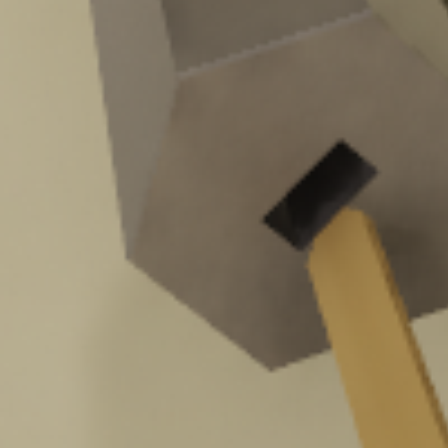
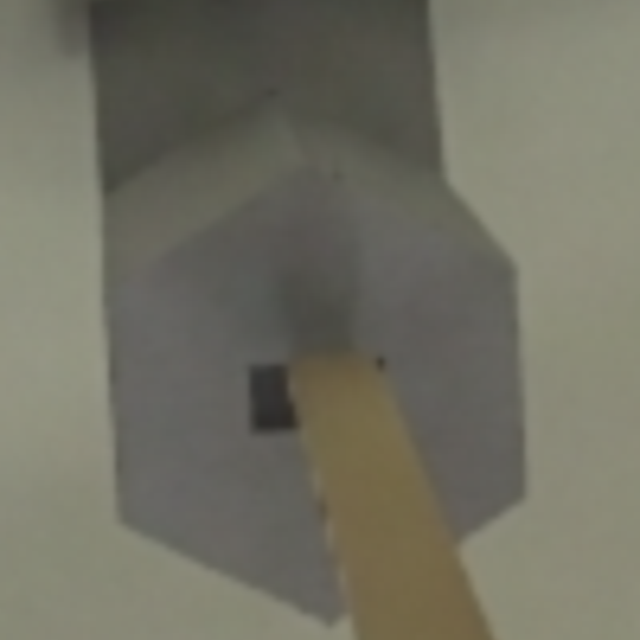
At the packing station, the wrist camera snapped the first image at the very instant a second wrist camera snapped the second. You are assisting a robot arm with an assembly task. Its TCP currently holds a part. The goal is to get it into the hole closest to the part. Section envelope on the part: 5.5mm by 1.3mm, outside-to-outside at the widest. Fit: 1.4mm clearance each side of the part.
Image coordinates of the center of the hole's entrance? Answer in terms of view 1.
(320, 195)

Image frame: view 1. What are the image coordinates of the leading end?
(335, 228)

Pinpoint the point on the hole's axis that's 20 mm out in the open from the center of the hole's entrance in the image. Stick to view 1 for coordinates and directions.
(364, 335)

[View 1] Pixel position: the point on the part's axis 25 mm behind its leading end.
(396, 412)

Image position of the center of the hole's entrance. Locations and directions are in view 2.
(318, 395)

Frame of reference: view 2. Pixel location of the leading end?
(330, 365)

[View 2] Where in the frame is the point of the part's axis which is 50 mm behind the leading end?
(379, 509)

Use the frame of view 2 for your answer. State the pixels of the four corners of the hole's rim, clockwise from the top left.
(248, 366), (383, 358), (387, 424), (252, 433)

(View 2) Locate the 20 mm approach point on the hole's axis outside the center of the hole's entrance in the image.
(336, 447)

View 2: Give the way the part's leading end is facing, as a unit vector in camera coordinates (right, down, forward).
[-0.11, -0.21, 0.97]

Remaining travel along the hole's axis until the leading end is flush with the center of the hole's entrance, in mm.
1 mm

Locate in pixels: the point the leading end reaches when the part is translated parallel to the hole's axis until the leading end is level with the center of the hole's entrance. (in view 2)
(328, 362)

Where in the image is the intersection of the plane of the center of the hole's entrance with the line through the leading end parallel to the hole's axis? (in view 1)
(332, 219)

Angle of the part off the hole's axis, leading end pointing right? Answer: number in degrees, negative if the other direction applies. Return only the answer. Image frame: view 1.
-0.3

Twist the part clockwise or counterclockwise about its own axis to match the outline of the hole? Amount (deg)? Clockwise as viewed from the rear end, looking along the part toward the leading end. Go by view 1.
Clockwise, 0.4°

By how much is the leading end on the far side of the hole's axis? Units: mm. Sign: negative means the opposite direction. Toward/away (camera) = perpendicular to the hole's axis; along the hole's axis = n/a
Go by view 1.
2

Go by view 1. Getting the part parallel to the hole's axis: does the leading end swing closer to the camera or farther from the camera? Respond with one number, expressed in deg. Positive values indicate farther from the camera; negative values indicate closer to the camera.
-0.3
